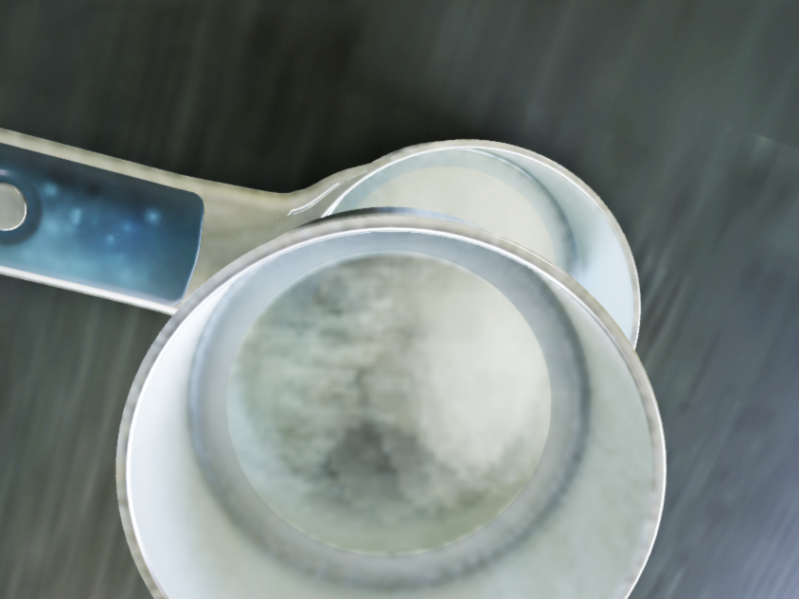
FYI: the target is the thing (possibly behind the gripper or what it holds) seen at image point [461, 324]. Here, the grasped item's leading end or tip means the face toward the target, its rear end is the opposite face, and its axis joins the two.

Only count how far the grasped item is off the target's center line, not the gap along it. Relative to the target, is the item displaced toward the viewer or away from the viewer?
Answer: Toward the viewer

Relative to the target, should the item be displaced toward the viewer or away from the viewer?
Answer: Away from the viewer

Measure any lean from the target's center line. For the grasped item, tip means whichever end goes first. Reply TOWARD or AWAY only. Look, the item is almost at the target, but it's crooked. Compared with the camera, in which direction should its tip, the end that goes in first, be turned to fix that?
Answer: TOWARD

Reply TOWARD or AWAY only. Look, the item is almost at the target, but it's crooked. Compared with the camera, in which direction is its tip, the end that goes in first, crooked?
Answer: AWAY

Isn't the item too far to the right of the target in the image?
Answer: No

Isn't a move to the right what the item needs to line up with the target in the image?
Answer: Yes

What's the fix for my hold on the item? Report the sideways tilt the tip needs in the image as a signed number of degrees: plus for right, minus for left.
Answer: -2.2°

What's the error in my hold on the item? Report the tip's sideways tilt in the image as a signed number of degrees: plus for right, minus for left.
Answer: 2.2°

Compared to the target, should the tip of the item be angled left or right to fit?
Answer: Left.
